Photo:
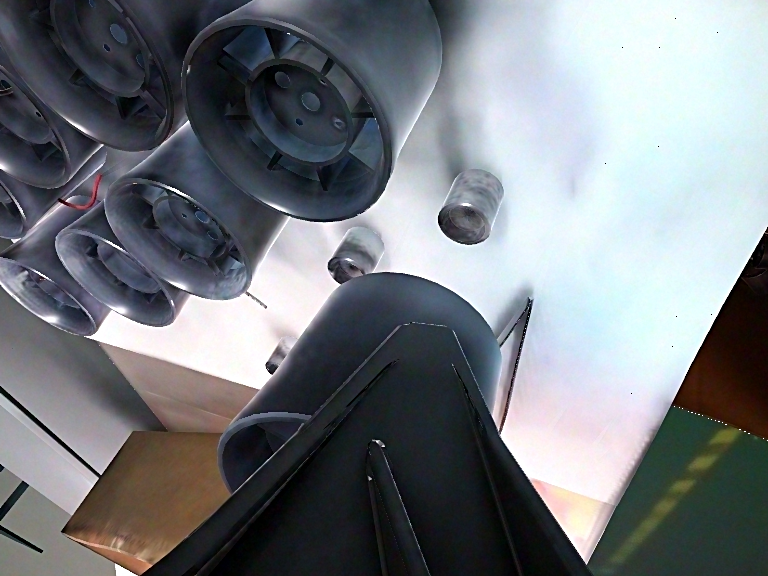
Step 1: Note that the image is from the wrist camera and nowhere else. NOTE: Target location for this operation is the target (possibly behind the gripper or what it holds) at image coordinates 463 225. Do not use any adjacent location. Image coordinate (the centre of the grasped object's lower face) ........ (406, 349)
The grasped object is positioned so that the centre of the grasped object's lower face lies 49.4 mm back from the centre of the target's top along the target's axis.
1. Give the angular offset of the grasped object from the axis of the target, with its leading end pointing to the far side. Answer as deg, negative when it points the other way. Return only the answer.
11
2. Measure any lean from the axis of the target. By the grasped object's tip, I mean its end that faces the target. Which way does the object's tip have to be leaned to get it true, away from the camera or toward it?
Toward
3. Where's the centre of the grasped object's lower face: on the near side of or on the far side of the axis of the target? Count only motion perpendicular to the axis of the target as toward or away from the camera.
Far side
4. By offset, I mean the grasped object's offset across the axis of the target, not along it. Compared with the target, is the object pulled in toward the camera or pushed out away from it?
Pushed out
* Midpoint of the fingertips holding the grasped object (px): (348, 399)
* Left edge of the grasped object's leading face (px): (321, 312)
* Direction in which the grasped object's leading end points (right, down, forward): [0.32, -0.58, 0.75]
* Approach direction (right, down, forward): [0.36, -0.71, 0.61]
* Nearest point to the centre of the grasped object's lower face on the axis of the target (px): (414, 342)
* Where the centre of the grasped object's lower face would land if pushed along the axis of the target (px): (456, 233)
